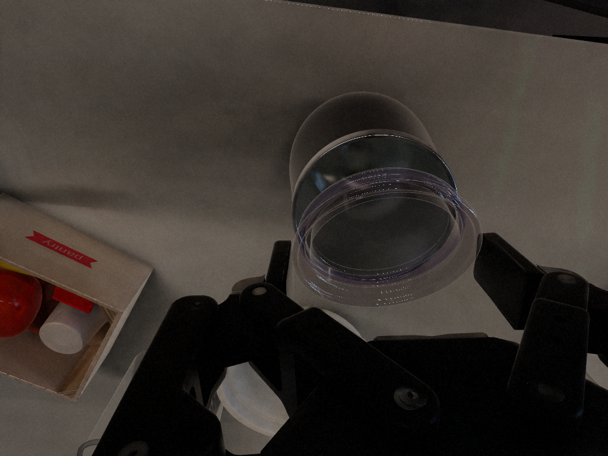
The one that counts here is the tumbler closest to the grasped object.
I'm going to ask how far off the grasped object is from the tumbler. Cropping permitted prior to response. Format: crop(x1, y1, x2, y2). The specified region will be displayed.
crop(280, 40, 560, 320)
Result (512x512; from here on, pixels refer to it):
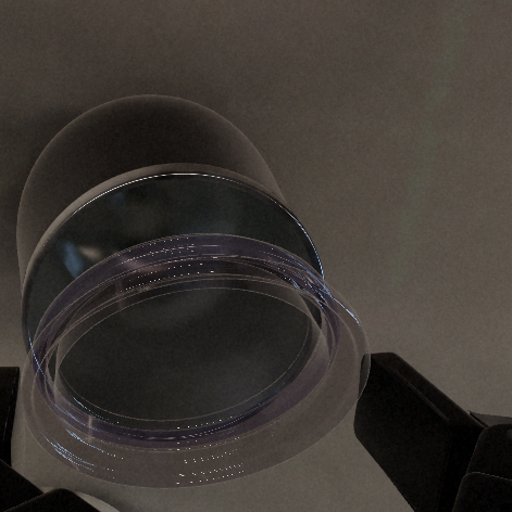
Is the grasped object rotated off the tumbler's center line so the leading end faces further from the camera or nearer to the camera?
nearer
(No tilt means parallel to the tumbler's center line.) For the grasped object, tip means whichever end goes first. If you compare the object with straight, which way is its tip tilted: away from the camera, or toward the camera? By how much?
Toward the camera, 18.2 degrees
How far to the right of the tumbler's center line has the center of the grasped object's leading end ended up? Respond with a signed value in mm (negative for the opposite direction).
0.4
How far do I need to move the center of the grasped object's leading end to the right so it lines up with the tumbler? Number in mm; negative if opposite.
-0.4
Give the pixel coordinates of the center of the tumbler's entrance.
(171, 321)
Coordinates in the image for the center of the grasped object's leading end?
(179, 344)
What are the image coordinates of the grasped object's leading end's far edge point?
(205, 422)
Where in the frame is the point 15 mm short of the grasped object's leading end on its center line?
(189, 392)
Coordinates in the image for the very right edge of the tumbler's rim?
(317, 278)
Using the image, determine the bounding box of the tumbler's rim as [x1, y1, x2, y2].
[27, 179, 318, 437]
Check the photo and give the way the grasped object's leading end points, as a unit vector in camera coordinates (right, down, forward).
[-0.02, -0.73, 0.68]
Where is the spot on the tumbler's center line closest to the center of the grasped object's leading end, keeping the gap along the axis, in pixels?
(178, 344)
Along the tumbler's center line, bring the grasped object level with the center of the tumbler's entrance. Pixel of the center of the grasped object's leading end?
(173, 321)
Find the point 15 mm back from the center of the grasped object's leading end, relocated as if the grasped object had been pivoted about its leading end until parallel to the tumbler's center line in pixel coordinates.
(189, 376)
